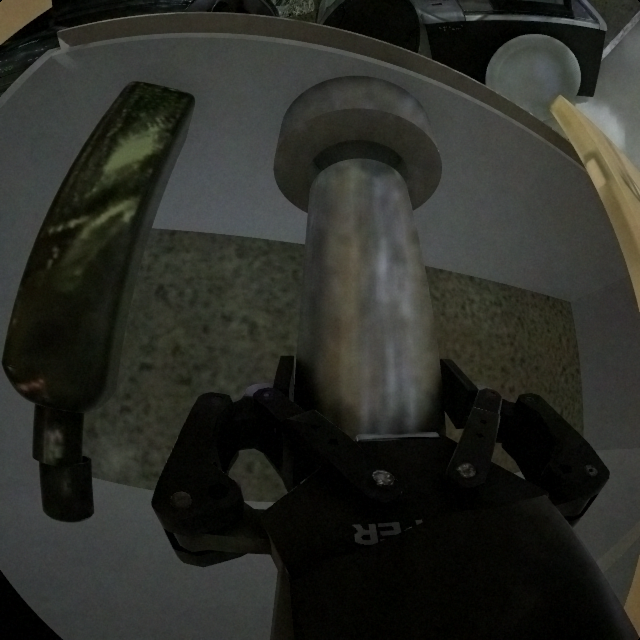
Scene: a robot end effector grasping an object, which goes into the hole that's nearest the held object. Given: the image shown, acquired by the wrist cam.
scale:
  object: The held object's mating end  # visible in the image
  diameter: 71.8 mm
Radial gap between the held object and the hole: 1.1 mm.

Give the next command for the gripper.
Swing the object's tail end 5° away from the camera, pivoting on its leading end. Move the object 3.7 mm toward the camera. Then push it straight in.
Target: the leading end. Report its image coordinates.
(358, 195)
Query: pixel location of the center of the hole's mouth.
(358, 177)
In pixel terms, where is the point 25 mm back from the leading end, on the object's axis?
(360, 221)
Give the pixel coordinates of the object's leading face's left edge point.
(310, 198)
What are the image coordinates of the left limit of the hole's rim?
(308, 179)
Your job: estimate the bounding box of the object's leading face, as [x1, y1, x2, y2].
[309, 157, 407, 225]
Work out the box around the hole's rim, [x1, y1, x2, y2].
[307, 140, 408, 207]
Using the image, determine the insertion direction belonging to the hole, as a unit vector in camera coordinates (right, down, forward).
[0.04, -0.95, 0.30]
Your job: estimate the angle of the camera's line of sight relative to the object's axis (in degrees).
45
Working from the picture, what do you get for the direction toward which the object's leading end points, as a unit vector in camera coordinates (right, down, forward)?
[0.02, -0.92, 0.38]
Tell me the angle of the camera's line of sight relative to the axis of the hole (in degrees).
46
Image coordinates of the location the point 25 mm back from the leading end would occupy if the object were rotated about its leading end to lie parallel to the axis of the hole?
(359, 223)
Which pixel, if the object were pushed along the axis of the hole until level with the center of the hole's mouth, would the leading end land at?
(358, 180)
